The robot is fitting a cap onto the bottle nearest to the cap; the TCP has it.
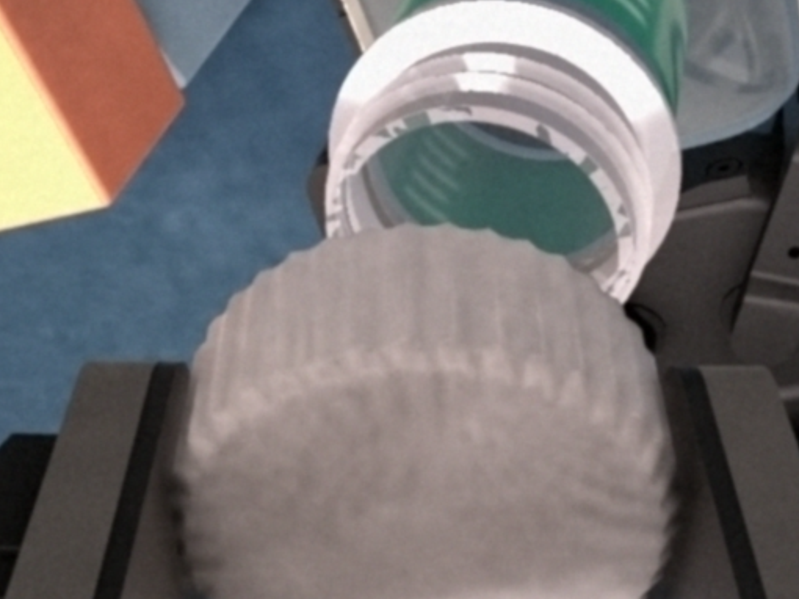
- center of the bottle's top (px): (476, 250)
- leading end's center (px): (424, 416)
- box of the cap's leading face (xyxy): [188, 218, 659, 567]
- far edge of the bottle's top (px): (443, 363)
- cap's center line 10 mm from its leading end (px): (424, 509)
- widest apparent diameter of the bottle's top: 312 px
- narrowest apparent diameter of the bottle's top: 257 px
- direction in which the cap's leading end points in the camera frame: [-0.01, -0.68, 0.73]
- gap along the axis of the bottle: 26.9 mm
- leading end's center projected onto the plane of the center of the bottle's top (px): (480, 228)
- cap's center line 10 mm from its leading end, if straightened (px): (397, 507)
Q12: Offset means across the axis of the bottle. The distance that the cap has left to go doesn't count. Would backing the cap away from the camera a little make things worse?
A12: No
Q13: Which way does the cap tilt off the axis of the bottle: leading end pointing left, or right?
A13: left
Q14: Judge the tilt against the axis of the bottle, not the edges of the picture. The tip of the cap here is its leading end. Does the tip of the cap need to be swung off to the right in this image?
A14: Yes.
